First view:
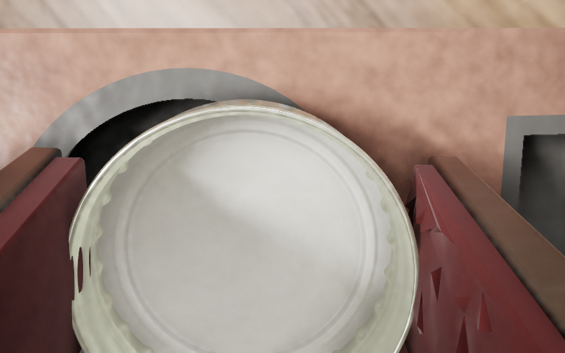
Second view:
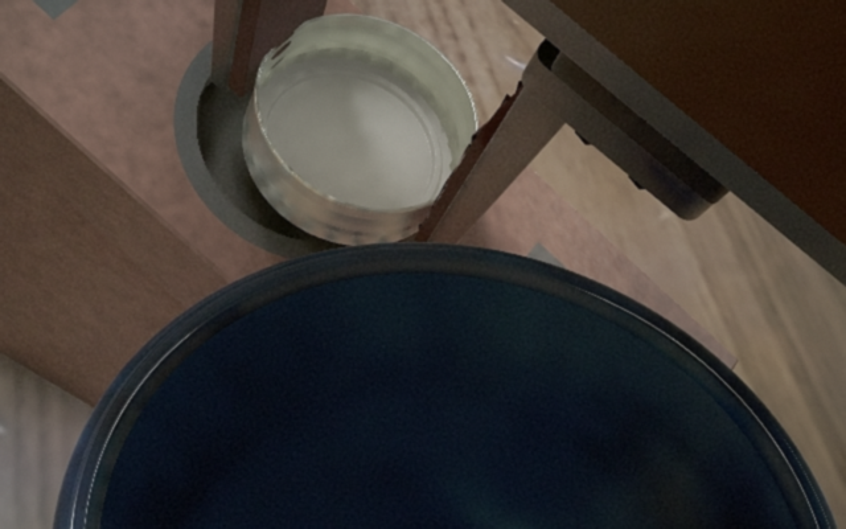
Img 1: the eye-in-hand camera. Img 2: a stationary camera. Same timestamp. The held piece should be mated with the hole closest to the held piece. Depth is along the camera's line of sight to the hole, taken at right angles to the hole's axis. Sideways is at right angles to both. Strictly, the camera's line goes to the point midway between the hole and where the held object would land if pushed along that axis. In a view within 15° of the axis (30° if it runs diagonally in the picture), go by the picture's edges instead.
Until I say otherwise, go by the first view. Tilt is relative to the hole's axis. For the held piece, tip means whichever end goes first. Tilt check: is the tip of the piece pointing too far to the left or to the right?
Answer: right
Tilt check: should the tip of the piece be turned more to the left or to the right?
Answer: left
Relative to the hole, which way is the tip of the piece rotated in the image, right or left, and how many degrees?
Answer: Right, 6.5 degrees
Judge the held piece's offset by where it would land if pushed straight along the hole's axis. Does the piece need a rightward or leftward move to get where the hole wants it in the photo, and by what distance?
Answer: Leftward, 7 mm
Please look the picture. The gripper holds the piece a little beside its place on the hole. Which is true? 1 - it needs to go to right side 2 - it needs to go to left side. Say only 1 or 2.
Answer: 2
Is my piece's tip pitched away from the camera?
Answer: Yes.
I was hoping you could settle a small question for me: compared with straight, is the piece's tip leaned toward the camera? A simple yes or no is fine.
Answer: No
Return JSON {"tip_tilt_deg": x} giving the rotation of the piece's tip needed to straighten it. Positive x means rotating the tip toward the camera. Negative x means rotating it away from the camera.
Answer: {"tip_tilt_deg": 2.3}
